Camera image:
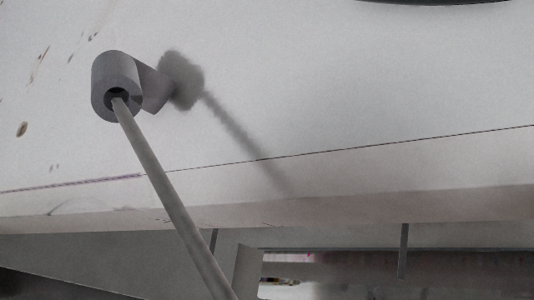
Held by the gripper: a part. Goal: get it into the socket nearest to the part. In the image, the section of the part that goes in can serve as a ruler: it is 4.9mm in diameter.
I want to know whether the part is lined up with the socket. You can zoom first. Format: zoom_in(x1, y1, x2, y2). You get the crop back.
zoom_in(70, 70, 170, 170)
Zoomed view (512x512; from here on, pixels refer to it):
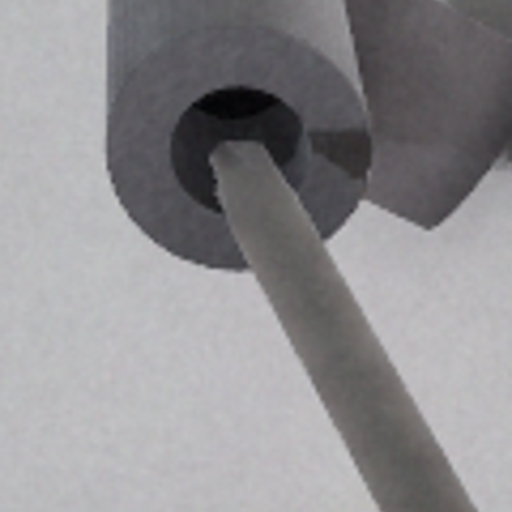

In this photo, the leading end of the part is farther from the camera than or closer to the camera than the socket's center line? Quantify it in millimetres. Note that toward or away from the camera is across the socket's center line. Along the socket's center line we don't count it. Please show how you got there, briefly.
Leading end at (225, 144), socket at (240, 152)
Gap along the axis ≈ 5.7 mm
Pushed straight in, it lands at (223, 117)
Its miss has a component of 35.3 px closer to the camera
Scale that way ≈ 13.55 px/mm
Offset = 35.3 / 13.55 = 2.6 mm
=> closer, 2.6 mm

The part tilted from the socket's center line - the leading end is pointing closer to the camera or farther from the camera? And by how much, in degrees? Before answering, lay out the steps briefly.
Leading end at (225, 144)
30 mm back along its center line: (343, 357)
If it were straight, that would be at (239, 305)
The difference has a component of 66.0 px farther from the camera
At about 15.27 px/mm, that's 66.0 / 15.27 = 4.3 mm
Its rear end leans asin(4.3 / 30) = 8° that way, so its leading end points closer to the camera
=> closer, 8 degrees

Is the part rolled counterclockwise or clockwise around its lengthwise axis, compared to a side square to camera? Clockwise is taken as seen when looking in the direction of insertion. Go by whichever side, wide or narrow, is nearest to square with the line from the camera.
clockwise

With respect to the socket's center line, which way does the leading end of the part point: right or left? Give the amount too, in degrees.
left, 11 degrees

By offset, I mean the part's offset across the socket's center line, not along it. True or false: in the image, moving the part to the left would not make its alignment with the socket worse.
False

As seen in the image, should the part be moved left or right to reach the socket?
Right
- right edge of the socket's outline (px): (310, 147)
